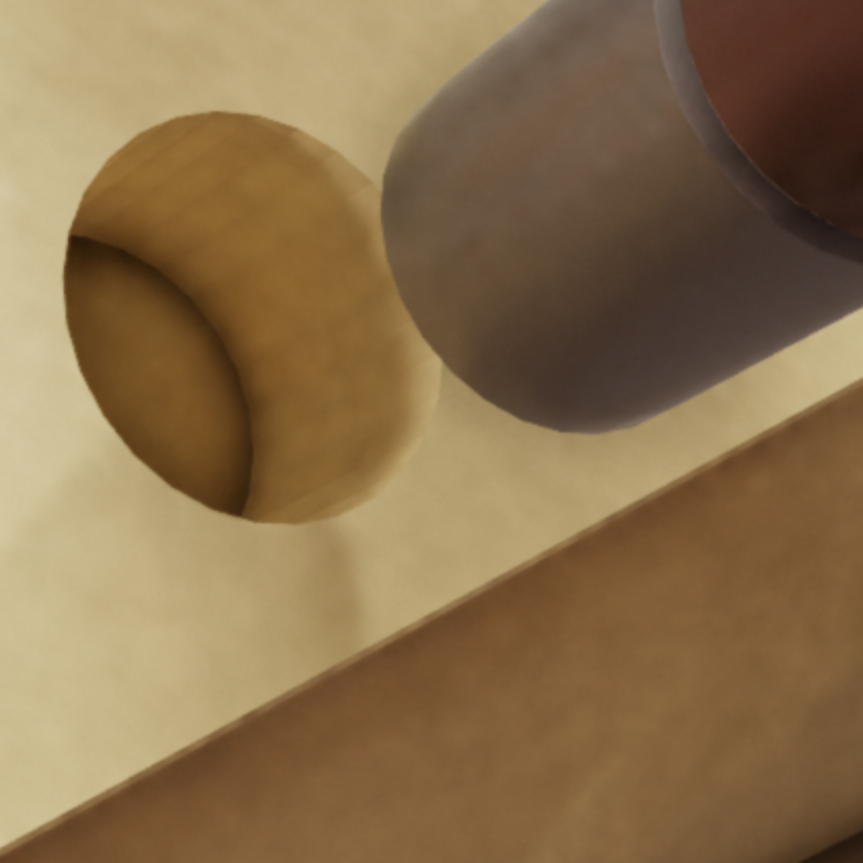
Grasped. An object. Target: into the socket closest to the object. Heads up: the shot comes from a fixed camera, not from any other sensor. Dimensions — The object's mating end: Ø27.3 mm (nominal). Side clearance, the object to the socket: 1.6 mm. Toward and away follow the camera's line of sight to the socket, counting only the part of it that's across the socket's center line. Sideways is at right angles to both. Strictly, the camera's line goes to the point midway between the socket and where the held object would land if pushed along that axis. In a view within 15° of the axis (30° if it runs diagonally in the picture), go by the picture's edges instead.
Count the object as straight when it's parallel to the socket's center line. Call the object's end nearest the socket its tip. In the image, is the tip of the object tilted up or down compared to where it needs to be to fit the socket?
down
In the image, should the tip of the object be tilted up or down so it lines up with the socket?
up
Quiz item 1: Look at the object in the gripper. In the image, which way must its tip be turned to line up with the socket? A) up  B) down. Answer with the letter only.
A
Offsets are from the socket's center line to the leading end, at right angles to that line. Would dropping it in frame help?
No
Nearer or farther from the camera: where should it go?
nearer
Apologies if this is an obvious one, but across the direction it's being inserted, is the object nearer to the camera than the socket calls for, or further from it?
further
